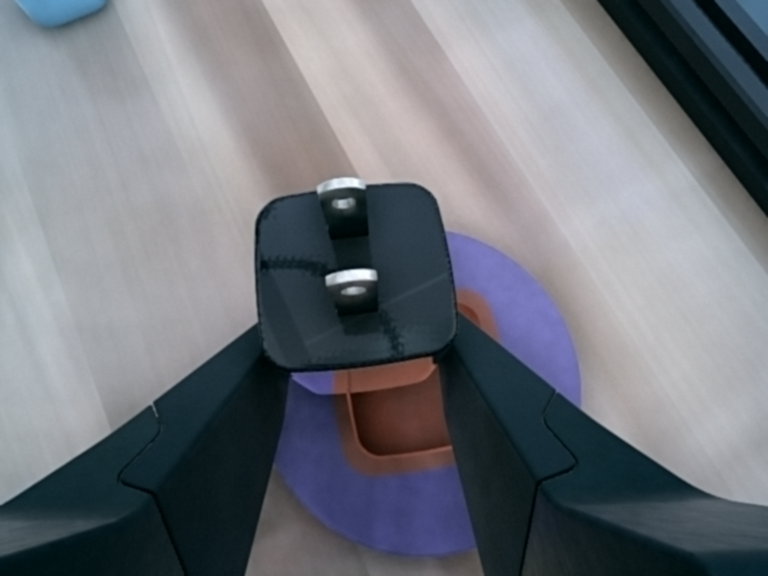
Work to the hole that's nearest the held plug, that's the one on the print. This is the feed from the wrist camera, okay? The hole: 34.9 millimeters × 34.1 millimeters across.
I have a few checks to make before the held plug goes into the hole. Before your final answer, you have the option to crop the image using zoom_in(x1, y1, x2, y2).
zoom_in(220, 90, 610, 480)
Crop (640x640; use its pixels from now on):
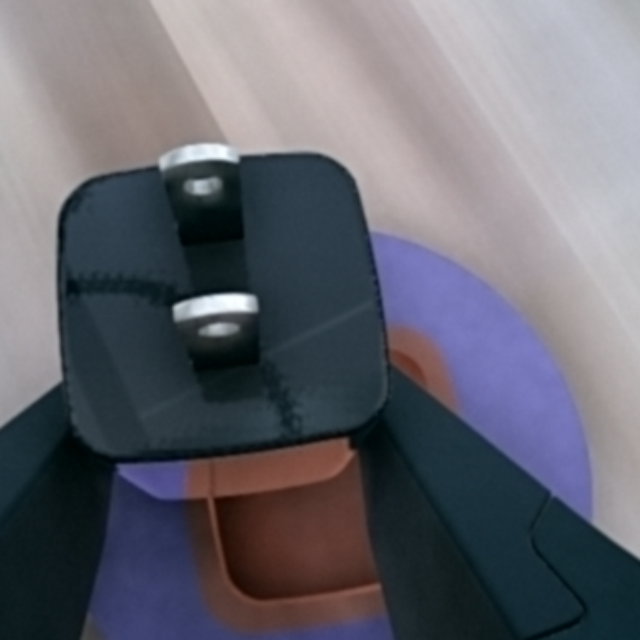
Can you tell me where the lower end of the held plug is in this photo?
[235, 385]
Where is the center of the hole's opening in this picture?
[327, 471]
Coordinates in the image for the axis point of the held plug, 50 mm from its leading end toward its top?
[210, 248]
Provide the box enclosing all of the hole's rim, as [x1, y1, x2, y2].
[190, 339, 472, 616]
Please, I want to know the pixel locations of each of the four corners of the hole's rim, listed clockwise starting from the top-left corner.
[190, 376], [420, 339], [472, 573], [224, 616]
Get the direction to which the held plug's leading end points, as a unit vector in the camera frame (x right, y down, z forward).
[0.00, 0.29, 0.96]
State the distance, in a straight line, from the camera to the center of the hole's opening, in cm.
11.7 cm
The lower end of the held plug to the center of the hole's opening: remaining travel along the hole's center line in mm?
Can't tell exactly from nearly end-on: roughly 0 to 8 mm. A look from the side would help.
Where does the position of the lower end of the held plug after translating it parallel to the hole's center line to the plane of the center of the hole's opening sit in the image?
[236, 391]
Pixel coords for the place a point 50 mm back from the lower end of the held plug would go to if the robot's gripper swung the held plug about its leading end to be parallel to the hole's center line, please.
[212, 262]
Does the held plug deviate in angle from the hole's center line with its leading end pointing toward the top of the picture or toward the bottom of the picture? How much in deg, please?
Down, 1.4°
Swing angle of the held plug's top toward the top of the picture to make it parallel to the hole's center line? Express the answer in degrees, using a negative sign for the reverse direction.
-1.4
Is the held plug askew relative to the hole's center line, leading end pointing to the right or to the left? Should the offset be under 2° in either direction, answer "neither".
neither
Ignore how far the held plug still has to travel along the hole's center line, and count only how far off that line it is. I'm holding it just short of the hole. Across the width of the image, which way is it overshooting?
To the left.
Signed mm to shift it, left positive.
-13.1 mm
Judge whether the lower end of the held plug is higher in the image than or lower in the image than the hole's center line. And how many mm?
Higher, 11.6 mm
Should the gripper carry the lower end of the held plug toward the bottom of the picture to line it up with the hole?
Yes
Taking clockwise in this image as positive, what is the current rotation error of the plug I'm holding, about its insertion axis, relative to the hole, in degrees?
+2.5°
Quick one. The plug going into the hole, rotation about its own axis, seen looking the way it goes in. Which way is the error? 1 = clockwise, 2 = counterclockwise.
1
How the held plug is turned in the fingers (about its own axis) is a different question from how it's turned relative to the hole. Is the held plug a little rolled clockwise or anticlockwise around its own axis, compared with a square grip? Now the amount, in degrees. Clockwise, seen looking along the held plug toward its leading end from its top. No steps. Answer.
Anticlockwise, 5.1°
